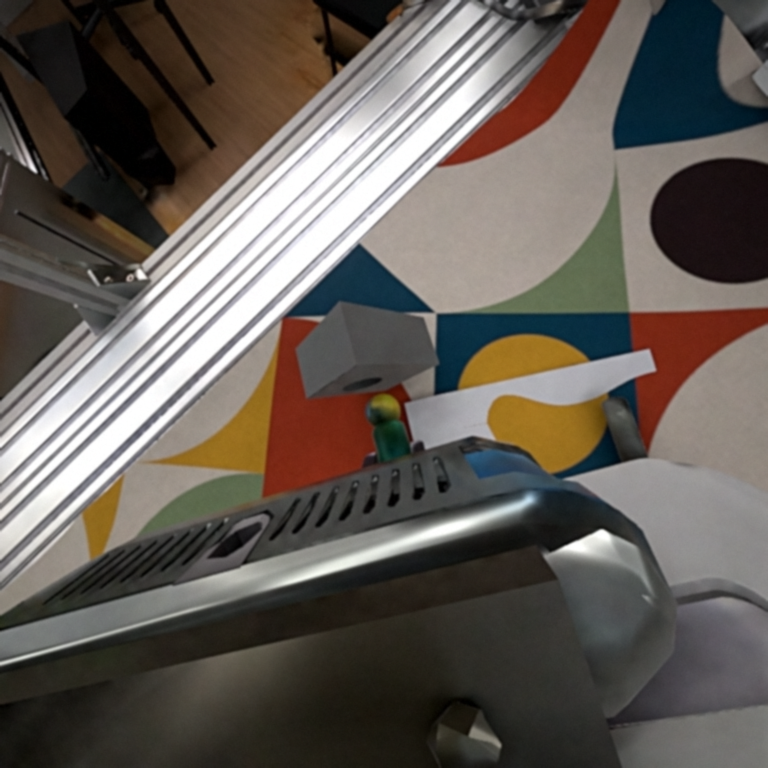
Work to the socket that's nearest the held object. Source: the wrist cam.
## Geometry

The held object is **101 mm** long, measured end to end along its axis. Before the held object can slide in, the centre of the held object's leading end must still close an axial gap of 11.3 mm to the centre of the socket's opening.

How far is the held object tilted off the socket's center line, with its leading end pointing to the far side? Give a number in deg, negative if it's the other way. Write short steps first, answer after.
If it were straight, the held object would be seen about 81° from end-on
It's seen about 74° from end-on
Its rear end leans 81 - 74 = 7° to the near side, so its leading end points to the far side
=> 7
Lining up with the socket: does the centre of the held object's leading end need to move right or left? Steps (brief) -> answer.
Leading end at [378, 395], socket at [362, 384]
Gap along the axis ≈ 11.3 mm
Pushed straight in, it lands at [374, 381]
Its miss has a component of 11.8 px right
Scale that way ≈ 1.3 px/mm
Offset = 11.8 / 1.3 = 9.1 mm
=> left
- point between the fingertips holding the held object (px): [397, 457]
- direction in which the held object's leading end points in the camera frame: [-0.28, -0.91, 0.31]
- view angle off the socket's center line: 77°
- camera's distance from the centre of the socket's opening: 19.6 cm
